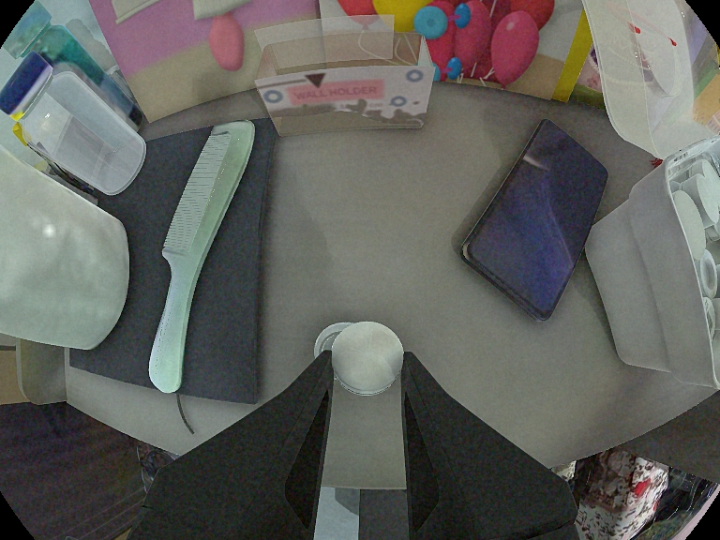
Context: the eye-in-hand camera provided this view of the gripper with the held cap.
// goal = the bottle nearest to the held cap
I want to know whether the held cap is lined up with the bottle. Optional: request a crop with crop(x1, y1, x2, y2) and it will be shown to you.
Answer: crop(290, 260, 450, 420)
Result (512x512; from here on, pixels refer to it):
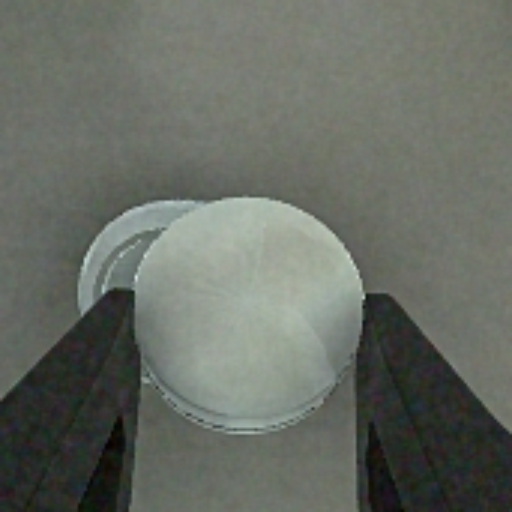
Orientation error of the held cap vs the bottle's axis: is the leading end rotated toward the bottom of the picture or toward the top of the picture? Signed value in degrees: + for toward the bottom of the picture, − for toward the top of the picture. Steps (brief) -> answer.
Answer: Leading end at x=245, y=327
10 mm back along its center line: x=247, y=307
If it were straight, that would be at x=243, y=338
The difference has a component of 29.9 px toward the top of the picture
At about 8.49 px/mm, that's 29.9 / 8.49 = 3.5 mm
Its tail end leans asin(3.5 / 10) = 20° that way, so its leading end points toward the bottom of the picture
Answer: 20
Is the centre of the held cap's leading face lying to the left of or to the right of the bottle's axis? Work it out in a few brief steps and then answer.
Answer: Leading end at x=245, y=327, bottle at x=165, y=301
Gap along the axis ≈ 14.8 mm
Pushed straight on, it lands at x=248, y=313
Its miss has a component of 82.5 px right
Scale that way ≈ 7.06 px/mm
Offset = 82.5 / 7.06 = 11.7 mm
Answer: Right
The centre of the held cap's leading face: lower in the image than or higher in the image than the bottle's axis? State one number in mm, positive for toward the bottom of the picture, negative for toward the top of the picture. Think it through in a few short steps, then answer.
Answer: Leading end at x=245, y=327, bottle at x=165, y=301
Gap along the axis ≈ 14.8 mm
Pushed straight on, it lands at x=248, y=313
Its miss has a component of 11.7 px toward the bottom of the picture
Scale that way ≈ 6.93 px/mm
Offset = 11.7 / 6.93 = 1.7 mm
Answer: 1.7
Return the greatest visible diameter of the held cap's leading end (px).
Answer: 218
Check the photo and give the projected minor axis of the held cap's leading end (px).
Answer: 207
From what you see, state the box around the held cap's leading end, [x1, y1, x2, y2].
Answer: [135, 225, 353, 434]
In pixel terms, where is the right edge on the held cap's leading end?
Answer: x=354, y=327
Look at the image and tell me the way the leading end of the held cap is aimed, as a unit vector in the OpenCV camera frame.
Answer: [-0.01, 0.52, 0.85]
